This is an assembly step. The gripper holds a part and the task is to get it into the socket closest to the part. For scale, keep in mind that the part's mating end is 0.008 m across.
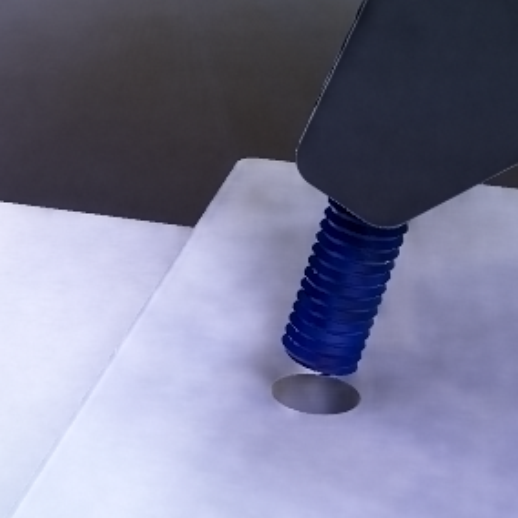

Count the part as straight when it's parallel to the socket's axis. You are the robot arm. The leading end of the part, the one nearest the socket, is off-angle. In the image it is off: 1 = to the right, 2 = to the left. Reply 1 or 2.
2
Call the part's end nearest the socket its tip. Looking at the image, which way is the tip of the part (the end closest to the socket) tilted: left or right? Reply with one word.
left
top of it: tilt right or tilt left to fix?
left
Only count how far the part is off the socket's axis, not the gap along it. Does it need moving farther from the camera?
Yes.
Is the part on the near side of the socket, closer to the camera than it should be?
Yes
